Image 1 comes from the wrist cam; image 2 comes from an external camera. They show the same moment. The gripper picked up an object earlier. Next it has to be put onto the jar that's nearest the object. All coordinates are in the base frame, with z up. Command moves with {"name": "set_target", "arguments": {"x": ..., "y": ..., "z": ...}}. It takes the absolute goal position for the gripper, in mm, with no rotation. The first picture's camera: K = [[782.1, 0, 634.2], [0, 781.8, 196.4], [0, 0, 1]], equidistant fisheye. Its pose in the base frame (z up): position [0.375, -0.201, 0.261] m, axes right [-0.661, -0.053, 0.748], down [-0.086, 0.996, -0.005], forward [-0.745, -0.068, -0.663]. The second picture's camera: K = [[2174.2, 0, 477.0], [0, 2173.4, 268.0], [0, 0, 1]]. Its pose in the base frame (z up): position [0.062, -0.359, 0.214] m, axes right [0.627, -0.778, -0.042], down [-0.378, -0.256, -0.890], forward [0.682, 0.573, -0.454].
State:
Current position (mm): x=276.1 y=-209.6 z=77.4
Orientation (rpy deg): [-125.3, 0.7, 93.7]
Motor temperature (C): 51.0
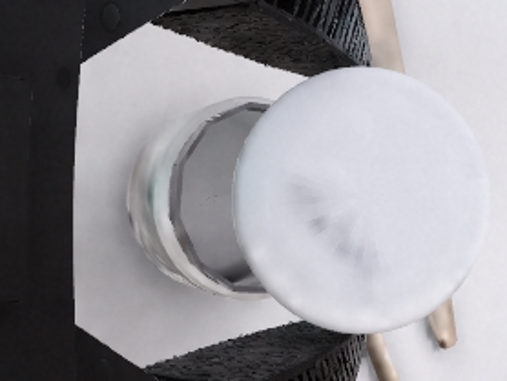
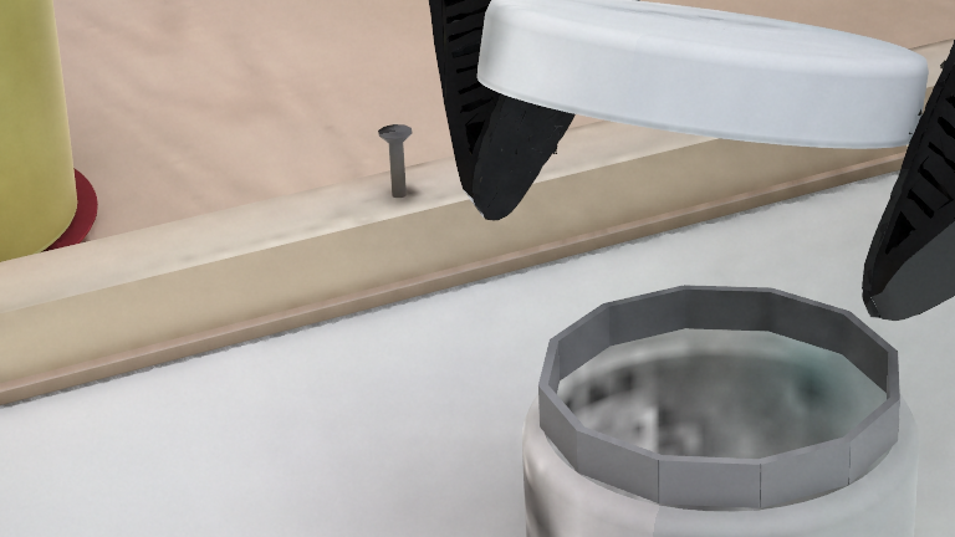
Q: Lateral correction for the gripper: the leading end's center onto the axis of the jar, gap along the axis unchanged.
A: {"name": "set_target", "arguments": {"x": 282.6, "y": -209.5, "z": 77.4}}
